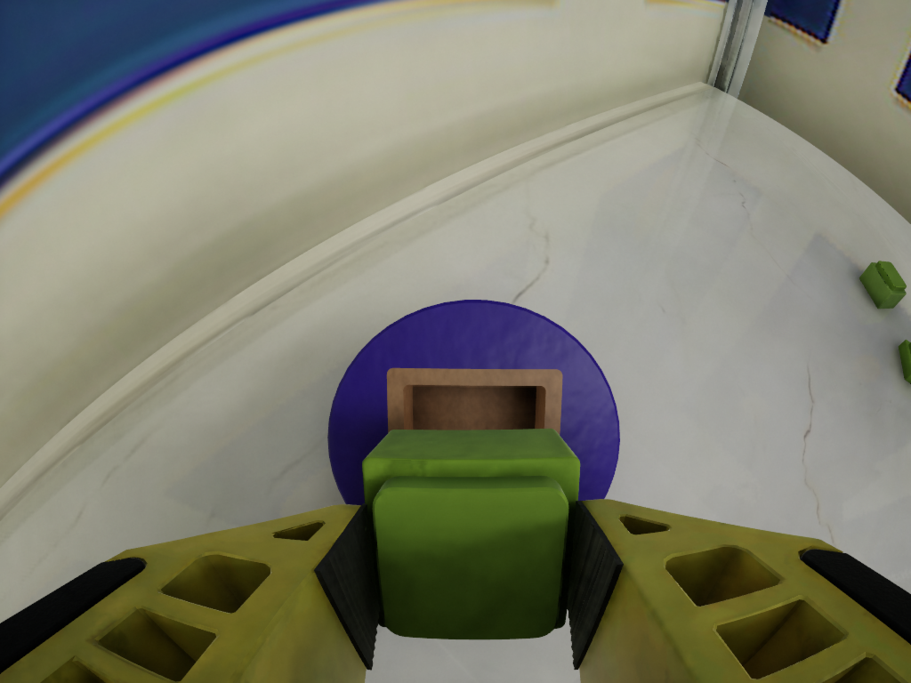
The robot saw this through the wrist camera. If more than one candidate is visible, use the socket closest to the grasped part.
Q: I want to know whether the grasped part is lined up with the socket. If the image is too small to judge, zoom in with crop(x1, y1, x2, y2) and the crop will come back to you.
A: crop(300, 310, 650, 660)
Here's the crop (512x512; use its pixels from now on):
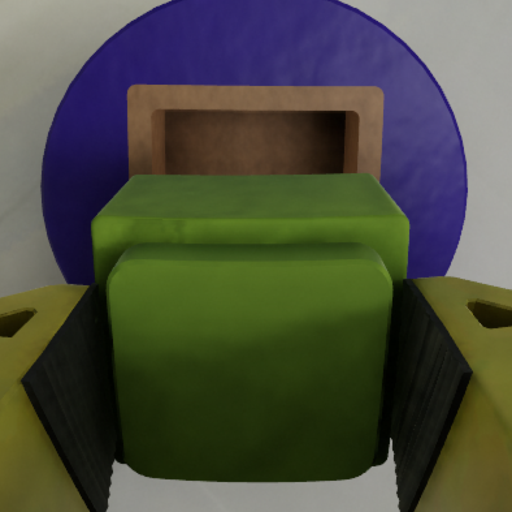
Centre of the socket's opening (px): [254, 210]
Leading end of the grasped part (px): [252, 288]
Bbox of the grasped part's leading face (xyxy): [129, 172, 375, 383]
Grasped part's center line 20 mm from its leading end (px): [249, 365]
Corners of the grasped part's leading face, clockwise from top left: [129, 173], [375, 172], [364, 383], [141, 383]
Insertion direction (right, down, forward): [0.05, -0.07, 1.00]
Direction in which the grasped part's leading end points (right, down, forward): [0.05, -0.02, 1.00]
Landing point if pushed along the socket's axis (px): [253, 232]
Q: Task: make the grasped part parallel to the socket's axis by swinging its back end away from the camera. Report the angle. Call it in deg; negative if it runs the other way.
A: 3.1
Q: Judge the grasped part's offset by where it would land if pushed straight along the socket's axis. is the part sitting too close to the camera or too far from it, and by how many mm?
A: too far from the camera, 4.0 mm
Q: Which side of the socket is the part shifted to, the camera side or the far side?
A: The far side, 4.0 mm.
